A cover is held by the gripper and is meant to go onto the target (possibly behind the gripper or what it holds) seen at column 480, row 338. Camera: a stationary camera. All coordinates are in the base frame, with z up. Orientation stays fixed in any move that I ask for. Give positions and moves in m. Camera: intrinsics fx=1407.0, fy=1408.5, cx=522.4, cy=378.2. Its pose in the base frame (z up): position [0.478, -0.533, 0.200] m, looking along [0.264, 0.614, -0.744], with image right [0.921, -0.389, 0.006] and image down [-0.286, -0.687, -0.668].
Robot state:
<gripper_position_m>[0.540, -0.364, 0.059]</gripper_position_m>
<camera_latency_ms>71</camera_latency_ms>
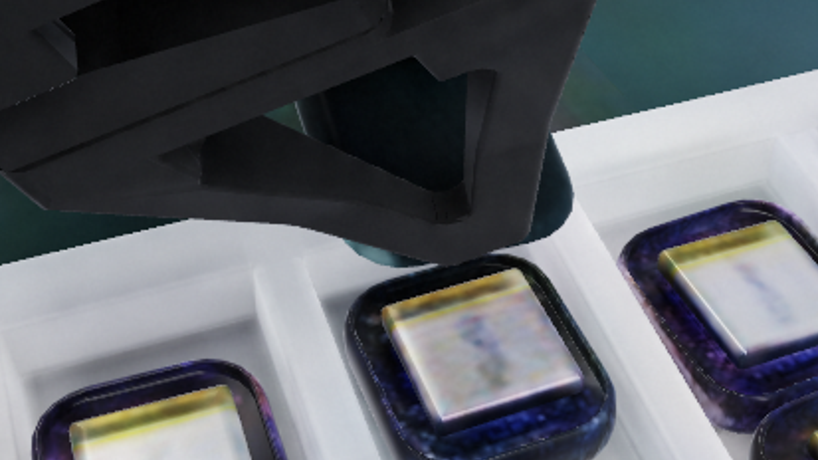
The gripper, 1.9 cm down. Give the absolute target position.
[0.540, -0.364, 0.040]
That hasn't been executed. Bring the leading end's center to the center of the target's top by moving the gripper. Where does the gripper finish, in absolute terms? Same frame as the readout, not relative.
[0.542, -0.379, 0.027]
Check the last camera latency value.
71 ms
